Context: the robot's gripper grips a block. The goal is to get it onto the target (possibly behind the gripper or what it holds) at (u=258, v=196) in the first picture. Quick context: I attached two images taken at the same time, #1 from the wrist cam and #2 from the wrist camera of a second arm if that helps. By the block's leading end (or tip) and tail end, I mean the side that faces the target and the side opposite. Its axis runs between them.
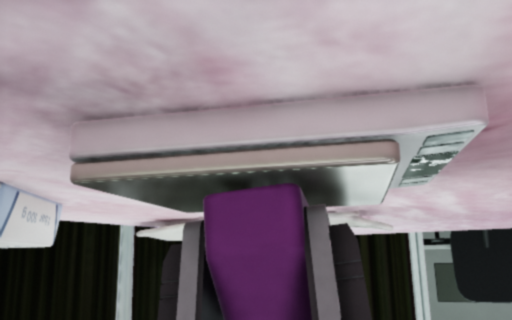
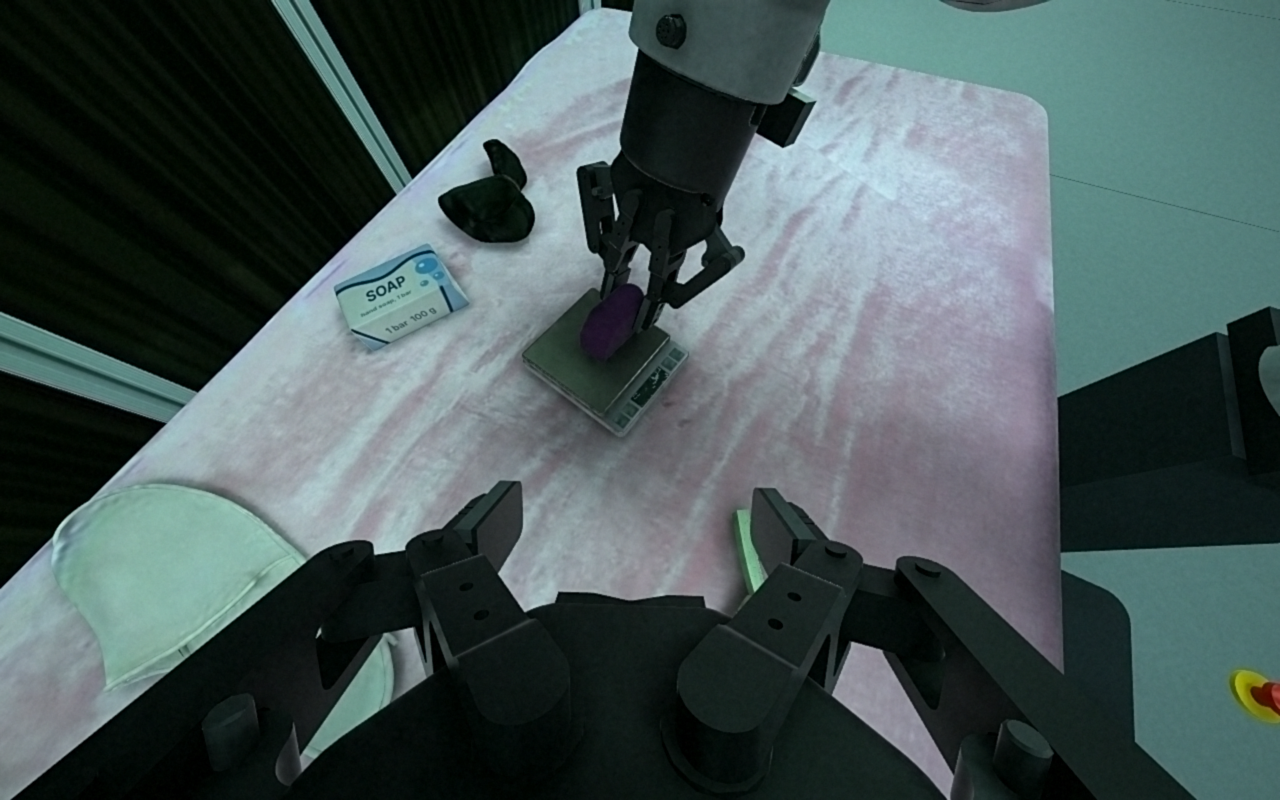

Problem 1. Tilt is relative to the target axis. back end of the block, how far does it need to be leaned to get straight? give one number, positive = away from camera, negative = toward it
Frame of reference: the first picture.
+7°
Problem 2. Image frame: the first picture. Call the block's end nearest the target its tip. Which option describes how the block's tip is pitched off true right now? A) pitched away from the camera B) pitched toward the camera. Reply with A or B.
A
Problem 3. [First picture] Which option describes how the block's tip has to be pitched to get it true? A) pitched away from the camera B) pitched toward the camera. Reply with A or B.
B
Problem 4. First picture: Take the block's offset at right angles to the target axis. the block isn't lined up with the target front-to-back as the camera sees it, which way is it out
forward, toward the camera
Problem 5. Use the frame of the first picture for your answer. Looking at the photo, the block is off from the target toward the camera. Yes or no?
Yes
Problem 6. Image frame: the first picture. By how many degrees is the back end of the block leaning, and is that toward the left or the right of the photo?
4°, toward the right.
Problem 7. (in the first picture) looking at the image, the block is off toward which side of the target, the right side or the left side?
the right side
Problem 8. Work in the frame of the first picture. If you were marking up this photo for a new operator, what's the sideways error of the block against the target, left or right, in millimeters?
Right, 3.8 mm
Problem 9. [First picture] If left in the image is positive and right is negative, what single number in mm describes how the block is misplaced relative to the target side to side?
-3.8 mm
